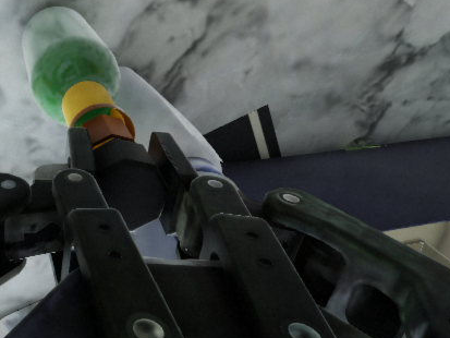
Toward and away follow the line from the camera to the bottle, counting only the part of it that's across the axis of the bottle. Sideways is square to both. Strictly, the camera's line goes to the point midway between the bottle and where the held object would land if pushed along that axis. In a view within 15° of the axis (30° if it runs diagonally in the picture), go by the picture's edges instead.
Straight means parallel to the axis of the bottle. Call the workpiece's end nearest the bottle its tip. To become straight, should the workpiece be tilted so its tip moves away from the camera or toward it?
It should be tilted so its tip moves toward the camera.

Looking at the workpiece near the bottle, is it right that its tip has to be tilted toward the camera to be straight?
Yes

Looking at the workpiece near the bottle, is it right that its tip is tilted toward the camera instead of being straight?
No

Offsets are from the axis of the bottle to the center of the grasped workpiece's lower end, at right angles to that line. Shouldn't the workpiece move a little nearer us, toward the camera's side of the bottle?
Yes
